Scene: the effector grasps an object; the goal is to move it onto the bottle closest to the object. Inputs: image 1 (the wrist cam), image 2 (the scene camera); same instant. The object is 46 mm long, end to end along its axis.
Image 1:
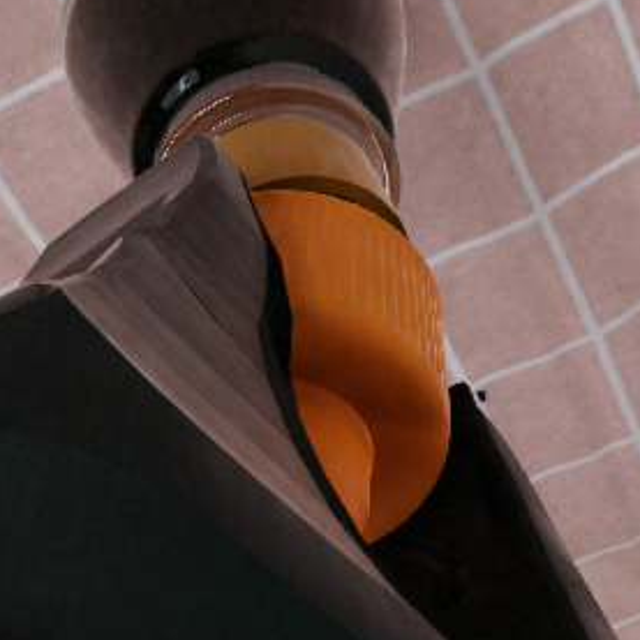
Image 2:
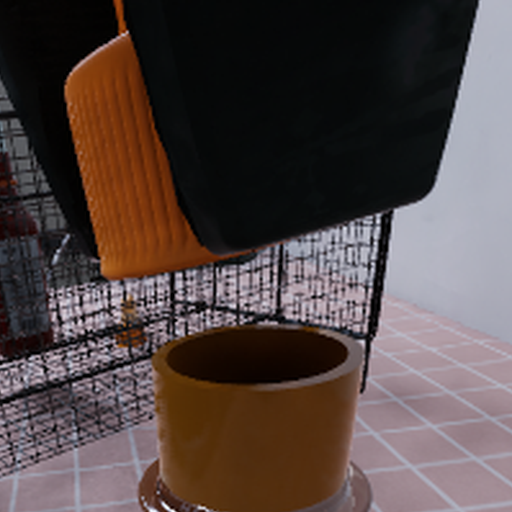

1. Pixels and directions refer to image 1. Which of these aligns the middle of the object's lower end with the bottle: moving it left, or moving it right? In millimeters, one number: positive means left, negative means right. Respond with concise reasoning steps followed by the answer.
Leading end at x=284, y=325, bottle at x=298, y=276
Gap along the axis ≈ 12.3 mm
Pushed straight on, it lands at x=269, y=260
Its miss has a component of 24.2 px left
Scale that way ≈ 9.25 px/mm
Offset = 24.2 / 9.25 = 2.6 mm
So: -2.6
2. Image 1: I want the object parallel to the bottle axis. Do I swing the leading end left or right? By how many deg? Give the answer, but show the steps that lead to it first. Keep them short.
Leading end at x=284, y=325
10 mm back along its center line: x=279, y=385
If it were straight, that would be at x=299, y=387
The difference has a component of 18.4 px left
At about 10.94 px/mm, that's 18.4 / 10.94 = 1.7 mm
Its tail end leans asin(1.7 / 10) = 10° that way, so its leading end points right
So: Left, 10°
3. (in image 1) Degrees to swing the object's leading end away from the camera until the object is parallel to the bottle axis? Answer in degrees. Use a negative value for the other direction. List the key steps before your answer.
Leading end at x=284, y=325
10 mm back along its center line: x=279, y=385
If it were straight, that would be at x=299, y=387
The difference has a component of 4.9 px closer to the camera
At about 8.24 px/mm, that's 4.9 / 8.24 = 0.6 mm
Its tail end leans asin(0.6 / 10) = 3° that way, so its leading end points farther from the camera
So: -3
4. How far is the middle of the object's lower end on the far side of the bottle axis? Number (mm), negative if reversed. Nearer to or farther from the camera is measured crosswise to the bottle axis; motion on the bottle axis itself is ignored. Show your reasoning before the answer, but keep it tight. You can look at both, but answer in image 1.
Image 1: leading end at x=284, y=325, bottle at x=298, y=276
Image 2: leading end at x=232, y=242, bottle at x=253, y=352
Let g be the gap along the axis, d the offset away from image 1's camera, and s the offset to the right in image 1
s ≈ -2.6 mm
In image 1 it looks 4.4 mm out along the axis: 0.56 g + 0.83 d + 0.01 s = 4.4
In image 2 it looks 12.6 mm out along the axis: 0.95 g - 0.31 d + 0.02 s = 12.6
Solving: g = 12.3 mm, d = -3.0 mm
So: -3.0
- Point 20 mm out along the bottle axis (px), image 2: x=258, y=164
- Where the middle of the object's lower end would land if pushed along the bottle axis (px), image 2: x=231, y=346
